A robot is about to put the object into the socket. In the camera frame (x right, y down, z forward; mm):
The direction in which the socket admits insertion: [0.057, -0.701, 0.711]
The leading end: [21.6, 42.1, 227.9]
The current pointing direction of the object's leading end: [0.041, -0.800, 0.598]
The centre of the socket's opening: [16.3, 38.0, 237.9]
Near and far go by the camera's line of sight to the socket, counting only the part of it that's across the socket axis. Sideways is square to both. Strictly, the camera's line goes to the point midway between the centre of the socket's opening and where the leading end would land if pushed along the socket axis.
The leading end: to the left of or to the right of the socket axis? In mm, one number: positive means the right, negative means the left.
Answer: +6.1

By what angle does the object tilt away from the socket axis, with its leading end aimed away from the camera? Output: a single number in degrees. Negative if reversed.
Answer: -9

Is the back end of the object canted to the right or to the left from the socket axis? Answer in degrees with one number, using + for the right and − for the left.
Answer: 0

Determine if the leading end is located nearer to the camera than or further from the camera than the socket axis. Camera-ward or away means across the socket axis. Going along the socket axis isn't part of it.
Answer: Nearer
